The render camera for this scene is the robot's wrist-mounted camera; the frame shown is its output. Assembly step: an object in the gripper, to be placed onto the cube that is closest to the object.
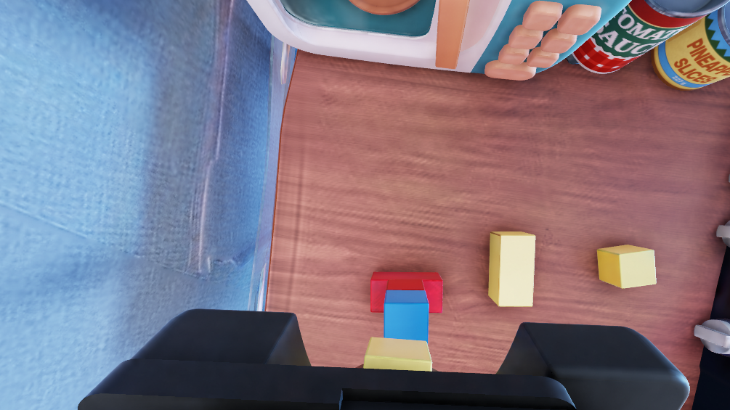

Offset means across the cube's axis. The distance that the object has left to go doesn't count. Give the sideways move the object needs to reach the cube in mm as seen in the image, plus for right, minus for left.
+6 mm

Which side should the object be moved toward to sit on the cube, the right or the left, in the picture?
right

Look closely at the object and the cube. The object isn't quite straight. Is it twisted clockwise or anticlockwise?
clockwise

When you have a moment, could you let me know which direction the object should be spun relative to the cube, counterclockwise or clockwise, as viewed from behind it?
Counterclockwise

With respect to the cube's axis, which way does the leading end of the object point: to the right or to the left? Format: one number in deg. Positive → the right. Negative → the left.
-0.5

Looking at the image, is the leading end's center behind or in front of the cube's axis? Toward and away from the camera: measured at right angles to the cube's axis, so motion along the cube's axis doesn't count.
Behind

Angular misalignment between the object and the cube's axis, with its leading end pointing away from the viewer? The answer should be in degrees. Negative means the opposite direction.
8.9

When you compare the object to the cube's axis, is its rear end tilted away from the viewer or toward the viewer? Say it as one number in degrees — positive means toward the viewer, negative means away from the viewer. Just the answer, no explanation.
8.9
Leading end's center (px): (396, 366)
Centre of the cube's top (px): (406, 324)
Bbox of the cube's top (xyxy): [383, 302, 429, 346]
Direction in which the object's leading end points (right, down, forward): [0.01, 0.06, 1.00]
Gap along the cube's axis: 36 mm
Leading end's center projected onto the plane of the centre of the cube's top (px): (396, 336)
